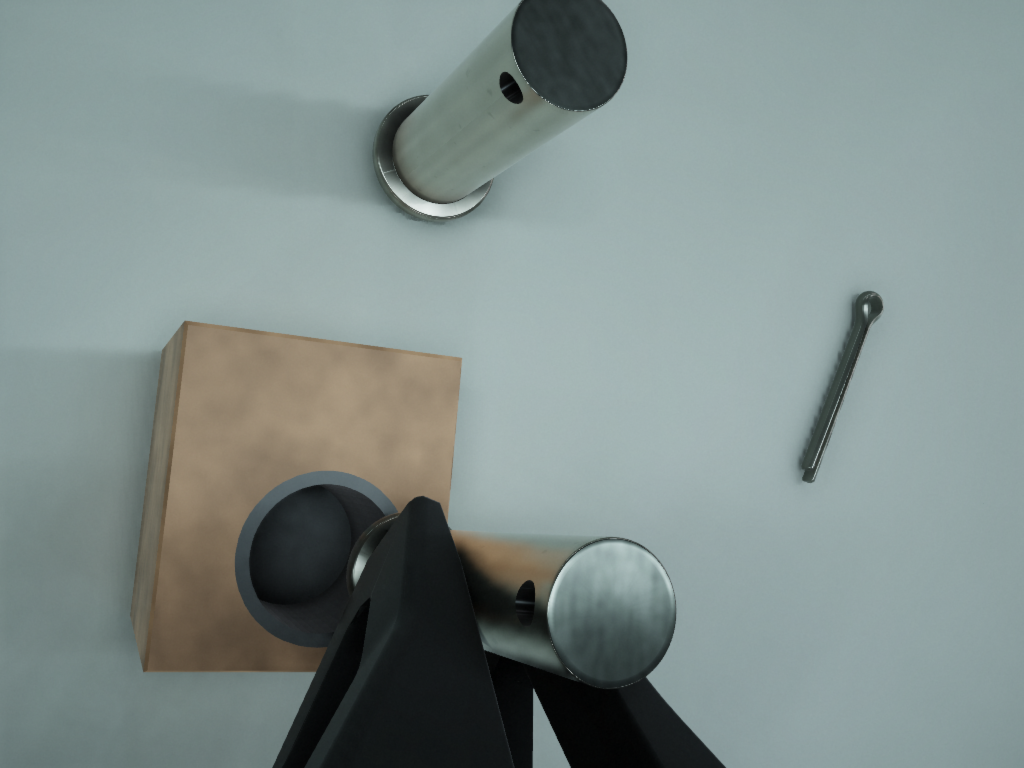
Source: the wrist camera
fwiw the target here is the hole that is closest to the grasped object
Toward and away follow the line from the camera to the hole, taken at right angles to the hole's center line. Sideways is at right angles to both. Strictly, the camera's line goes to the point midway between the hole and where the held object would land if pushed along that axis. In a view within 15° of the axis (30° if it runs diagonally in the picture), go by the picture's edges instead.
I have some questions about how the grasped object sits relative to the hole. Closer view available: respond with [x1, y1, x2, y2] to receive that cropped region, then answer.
[150, 298, 620, 768]
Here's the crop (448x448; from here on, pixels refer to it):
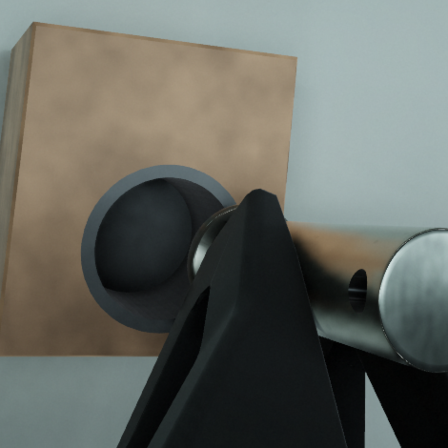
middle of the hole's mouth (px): [166, 248]
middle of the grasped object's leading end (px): [243, 262]
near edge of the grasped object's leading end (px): [191, 239]
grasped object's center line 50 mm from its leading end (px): [383, 288]
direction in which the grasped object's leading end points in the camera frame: [-0.40, 0.12, 0.91]
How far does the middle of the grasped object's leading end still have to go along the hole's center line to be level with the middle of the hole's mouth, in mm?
Hard to tell when looking along the axis: about 0 to 6 mm. A look from the side would settle it.
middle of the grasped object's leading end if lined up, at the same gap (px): [169, 249]
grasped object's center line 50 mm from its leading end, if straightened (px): [382, 320]
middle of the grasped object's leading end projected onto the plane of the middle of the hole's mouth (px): [241, 261]
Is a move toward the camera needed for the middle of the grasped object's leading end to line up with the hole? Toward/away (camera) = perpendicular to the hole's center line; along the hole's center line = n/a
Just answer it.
yes
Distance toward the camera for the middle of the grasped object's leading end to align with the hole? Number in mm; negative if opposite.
12
